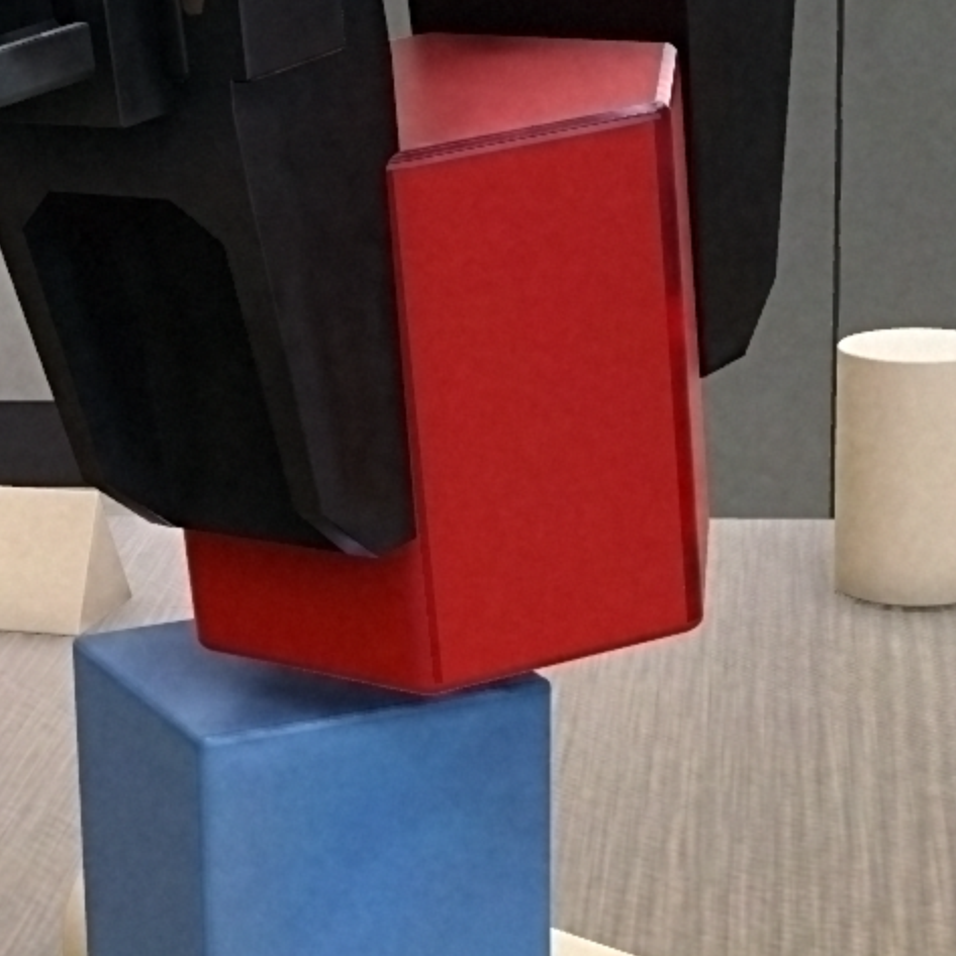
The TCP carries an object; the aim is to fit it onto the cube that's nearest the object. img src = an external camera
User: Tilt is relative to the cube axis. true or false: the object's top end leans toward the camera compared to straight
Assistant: true
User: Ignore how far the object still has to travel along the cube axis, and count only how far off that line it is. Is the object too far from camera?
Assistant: No
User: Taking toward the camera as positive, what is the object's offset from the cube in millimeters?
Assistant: 1 mm
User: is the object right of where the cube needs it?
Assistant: yes
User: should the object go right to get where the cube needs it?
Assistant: no
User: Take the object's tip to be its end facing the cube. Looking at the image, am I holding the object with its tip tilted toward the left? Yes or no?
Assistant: No
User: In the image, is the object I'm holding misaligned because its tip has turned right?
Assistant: Yes
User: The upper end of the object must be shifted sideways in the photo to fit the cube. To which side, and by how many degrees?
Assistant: Right, 4°
